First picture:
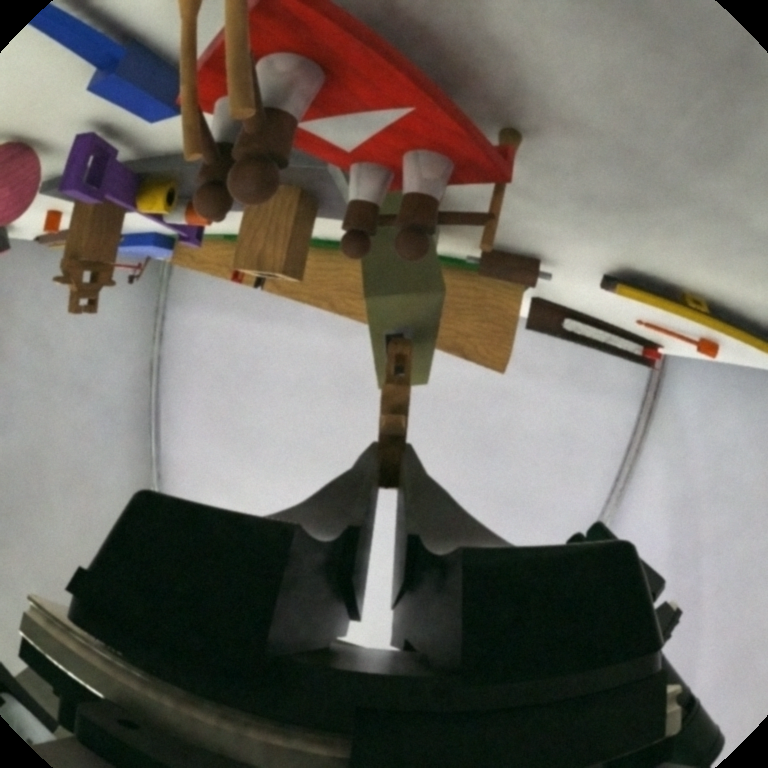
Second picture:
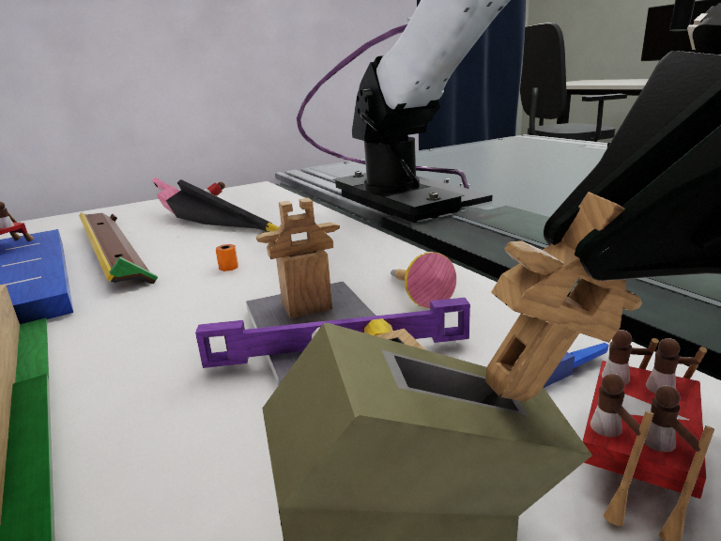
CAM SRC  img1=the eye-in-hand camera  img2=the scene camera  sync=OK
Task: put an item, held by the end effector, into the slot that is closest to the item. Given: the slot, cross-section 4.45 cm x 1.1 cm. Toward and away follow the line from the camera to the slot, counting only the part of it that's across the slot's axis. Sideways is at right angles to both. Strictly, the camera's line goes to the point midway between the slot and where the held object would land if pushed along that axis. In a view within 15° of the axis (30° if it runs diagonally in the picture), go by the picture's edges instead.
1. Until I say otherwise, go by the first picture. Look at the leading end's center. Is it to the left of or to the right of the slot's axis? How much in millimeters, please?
Right, 2.0 mm
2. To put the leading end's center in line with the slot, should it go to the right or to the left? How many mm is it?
Left, 2.0 mm
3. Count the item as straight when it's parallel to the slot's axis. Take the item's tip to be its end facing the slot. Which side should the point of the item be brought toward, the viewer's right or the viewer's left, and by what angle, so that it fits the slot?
The viewer's left, 11°
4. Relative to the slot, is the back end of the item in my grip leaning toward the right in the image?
No
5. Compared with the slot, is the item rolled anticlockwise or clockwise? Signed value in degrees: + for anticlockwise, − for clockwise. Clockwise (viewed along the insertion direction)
-1
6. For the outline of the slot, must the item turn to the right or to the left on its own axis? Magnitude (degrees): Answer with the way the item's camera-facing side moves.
Left, 1°
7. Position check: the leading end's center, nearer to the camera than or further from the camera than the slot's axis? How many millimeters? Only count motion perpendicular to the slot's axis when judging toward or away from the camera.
Nearer, 16.8 mm
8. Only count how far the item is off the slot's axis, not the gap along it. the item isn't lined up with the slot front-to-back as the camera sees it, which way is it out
forward, toward the camera
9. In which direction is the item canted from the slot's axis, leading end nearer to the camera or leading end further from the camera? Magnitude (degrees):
Nearer, 1°
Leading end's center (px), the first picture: (401, 343)
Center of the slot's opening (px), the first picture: (398, 356)
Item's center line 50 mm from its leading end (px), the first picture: (390, 461)
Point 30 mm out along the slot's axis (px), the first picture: (405, 417)
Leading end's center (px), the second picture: (504, 391)
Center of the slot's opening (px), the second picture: (459, 384)
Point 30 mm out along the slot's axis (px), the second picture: (531, 308)
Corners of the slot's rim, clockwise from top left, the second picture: (393, 355), (500, 382), (519, 411), (408, 387)
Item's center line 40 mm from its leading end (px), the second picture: (580, 276)
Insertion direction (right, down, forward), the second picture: [-0.54, 0.75, 0.40]
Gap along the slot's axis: 2.2 mm
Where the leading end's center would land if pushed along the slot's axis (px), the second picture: (500, 396)
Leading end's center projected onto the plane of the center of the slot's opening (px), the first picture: (400, 339)
